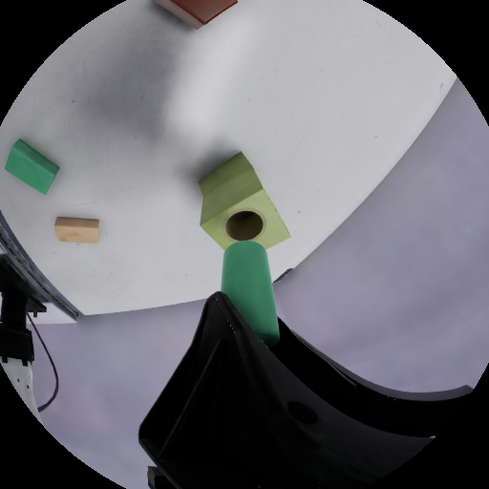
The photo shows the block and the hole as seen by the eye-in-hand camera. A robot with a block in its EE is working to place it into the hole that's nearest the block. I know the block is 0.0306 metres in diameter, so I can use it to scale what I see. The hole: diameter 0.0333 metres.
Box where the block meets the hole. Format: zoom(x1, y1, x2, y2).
zoom(150, 150, 360, 360)
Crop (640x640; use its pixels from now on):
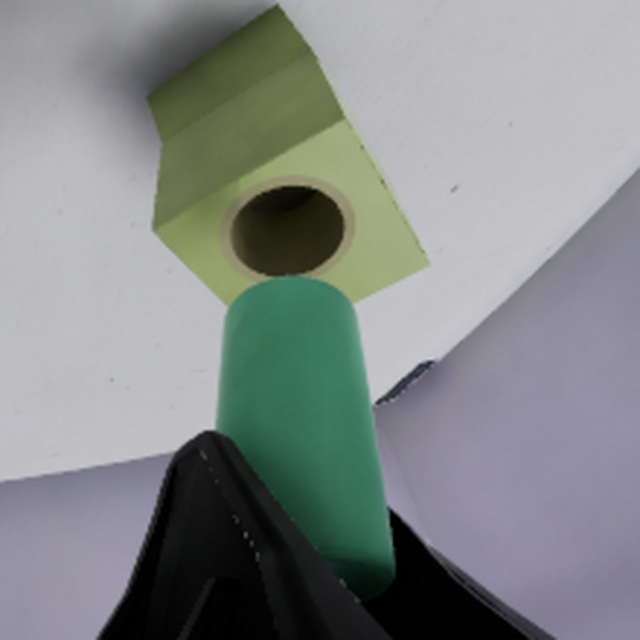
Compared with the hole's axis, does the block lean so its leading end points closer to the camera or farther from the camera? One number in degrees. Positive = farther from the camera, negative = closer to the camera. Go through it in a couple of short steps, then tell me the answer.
Leading end at [290, 324]
30 mm back along its center line: [294, 432]
If it were straight, that would be at [309, 435]
The difference has a component of 5.2 px closer to the camera
At about 2.74 px/mm, that's 5.2 / 2.74 = 1.9 mm
Its tail end leans asin(1.9 / 30) = 4° that way, so its leading end points farther from the camera
=> 4
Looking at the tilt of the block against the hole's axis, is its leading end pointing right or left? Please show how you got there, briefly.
Leading end at [290, 324]
30 mm back along its center line: [294, 432]
If it were straight, that would be at [309, 435]
The difference has a component of 13.8 px left
At about 5.22 px/mm, that's 13.8 / 5.22 = 2.6 mm
Its tail end leans asin(2.6 / 30) = 5° that way, so its leading end points right
=> Right
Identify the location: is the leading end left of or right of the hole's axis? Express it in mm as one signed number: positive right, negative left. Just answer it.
-3.6
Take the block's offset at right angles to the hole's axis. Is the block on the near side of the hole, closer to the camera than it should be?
Yes
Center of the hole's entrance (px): [288, 234]
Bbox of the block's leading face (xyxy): [224, 272, 356, 368]
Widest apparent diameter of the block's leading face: 133 px
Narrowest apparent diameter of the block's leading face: 96 px
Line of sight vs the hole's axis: 38 degrees
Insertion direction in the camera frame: [-0.12, -0.67, 0.73]
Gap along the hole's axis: 40.6 mm
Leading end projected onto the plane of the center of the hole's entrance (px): [272, 219]
